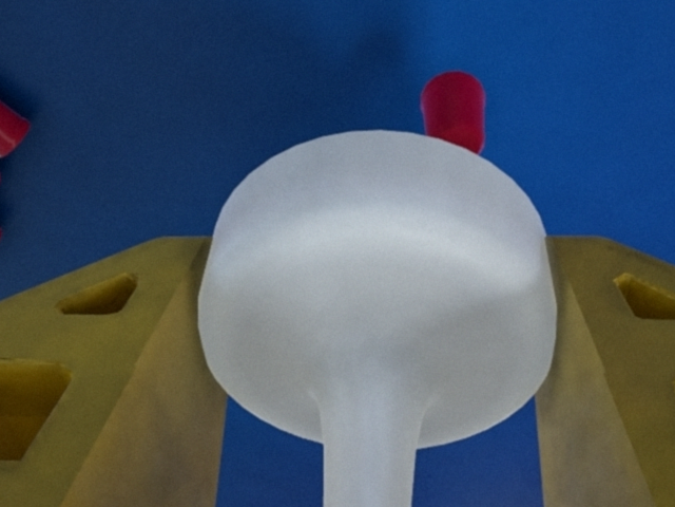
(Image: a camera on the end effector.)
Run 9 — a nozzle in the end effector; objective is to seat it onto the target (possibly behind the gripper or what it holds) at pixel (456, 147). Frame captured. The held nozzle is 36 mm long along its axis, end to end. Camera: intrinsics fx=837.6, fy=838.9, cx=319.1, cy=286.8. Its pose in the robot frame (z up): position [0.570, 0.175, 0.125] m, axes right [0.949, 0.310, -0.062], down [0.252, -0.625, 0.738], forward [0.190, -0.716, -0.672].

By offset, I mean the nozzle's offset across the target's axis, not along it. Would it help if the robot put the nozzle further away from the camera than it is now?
Yes
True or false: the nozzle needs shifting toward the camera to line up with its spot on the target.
False
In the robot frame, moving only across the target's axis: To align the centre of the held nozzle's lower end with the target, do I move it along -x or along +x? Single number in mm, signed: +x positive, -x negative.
+11
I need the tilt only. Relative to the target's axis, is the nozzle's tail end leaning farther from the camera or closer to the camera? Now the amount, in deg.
Closer, 2.1°
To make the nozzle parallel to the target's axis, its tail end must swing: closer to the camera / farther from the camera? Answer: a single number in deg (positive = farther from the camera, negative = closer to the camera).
+2.1
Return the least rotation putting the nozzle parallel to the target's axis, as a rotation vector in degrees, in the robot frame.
[2, 2, 0]
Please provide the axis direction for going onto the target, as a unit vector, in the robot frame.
[0.00, 0.00, -1.00]
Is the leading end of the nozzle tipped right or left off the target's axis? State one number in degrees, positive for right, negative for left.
+0.8
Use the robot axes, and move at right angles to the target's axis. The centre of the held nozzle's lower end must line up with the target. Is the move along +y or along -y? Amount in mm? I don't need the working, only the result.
-y, 3 mm
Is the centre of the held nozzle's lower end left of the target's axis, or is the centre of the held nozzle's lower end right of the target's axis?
Left
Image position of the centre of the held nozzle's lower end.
(377, 266)
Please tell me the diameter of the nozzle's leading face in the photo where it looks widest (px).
334 px
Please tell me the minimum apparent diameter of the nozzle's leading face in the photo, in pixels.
241 px
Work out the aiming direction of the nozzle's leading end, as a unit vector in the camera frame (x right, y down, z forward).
[0.08, -0.71, 0.70]
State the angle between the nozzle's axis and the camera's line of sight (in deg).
44.2°
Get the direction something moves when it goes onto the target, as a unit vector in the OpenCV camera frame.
[0.06, -0.74, 0.67]
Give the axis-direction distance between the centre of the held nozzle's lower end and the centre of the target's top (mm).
28 mm
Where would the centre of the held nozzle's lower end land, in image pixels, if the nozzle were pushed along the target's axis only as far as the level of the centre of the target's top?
(381, 99)
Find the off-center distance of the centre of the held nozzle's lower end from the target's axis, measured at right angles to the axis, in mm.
12 mm
